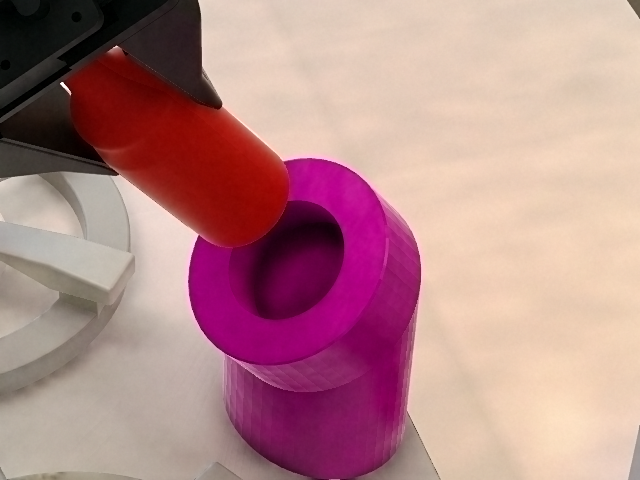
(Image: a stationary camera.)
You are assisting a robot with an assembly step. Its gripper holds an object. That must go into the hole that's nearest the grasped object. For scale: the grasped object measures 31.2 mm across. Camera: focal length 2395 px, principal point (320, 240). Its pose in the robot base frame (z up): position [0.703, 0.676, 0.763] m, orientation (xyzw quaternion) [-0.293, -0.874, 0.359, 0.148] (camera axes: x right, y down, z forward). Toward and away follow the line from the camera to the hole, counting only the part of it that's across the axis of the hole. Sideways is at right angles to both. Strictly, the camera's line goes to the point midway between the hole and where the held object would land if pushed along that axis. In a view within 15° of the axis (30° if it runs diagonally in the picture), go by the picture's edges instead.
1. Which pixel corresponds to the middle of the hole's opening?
(285, 259)

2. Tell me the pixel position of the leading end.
(242, 197)

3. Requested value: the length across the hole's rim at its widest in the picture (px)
129 px

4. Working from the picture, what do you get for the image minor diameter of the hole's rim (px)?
105 px

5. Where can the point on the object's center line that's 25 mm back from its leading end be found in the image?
(199, 162)

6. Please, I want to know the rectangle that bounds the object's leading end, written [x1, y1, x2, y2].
[193, 147, 291, 249]

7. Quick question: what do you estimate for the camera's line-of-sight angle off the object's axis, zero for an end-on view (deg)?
37 deg

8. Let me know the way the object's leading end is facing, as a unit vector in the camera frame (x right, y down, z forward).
[0.44, 0.37, 0.82]

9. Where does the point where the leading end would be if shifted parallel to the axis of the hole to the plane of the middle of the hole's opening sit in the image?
(273, 224)

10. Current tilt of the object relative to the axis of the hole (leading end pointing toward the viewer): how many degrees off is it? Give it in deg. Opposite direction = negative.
0

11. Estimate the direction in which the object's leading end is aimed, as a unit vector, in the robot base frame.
[-0.58, 0.03, -0.81]

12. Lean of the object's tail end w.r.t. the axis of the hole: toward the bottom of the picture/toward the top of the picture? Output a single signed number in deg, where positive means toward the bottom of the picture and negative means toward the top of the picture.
1

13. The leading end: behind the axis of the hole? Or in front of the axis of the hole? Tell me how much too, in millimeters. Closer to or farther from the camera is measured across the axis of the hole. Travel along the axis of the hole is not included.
Behind, 11 mm

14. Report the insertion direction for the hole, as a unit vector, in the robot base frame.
[-0.57, 0.03, -0.82]

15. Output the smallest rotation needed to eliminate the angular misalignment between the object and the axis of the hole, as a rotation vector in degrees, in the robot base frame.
[0, -1, 0]

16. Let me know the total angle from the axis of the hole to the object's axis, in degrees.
1 deg
